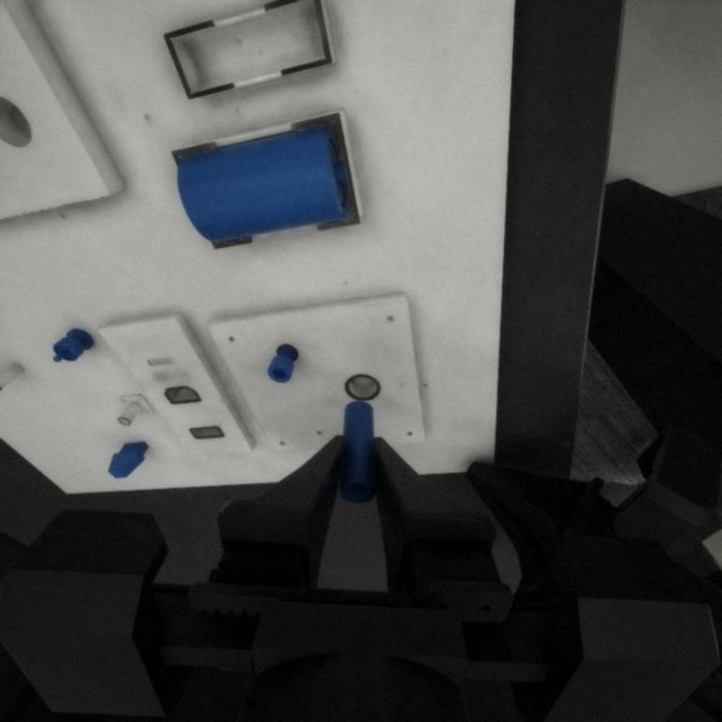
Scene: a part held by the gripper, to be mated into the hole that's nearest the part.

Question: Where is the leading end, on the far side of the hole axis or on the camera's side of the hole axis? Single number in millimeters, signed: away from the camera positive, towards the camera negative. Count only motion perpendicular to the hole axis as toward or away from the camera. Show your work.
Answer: Leading end at x=358, y=410, hole at x=362, y=387
Gap along the axis ≈ 22.1 mm
Pushed straight in, it lands at x=361, y=383
Its miss has a component of 3.9 px towards the camera
Scale that way ≈ 1.23 px/mm
Offset = 3.9 / 1.23 = 3.2 mm
So: -3.2
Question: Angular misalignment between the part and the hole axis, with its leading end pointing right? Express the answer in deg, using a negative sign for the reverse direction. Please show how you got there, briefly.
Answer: Leading end at x=358, y=410
50 mm back along its center line: x=356, y=492
If it were straight, that would be at x=350, y=491
The difference has a component of 6.1 px right
At about 2.24 px/mm, that's 6.1 / 2.24 = 2.7 mm
Its tail end leans asin(2.7 / 50) = 3° that way, so its leading end points left
So: -3
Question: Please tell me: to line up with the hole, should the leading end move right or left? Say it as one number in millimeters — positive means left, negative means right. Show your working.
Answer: Leading end at x=358, y=410, hole at x=362, y=387
Gap along the axis ≈ 22.1 mm
Pushed straight in, it lands at x=361, y=383
Its miss has a component of 1.4 px left
Scale that way ≈ 1.66 px/mm
Offset = 1.4 / 1.66 = 0.8 mm
So: -0.8
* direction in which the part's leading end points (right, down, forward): [0.02, -0.63, 0.78]
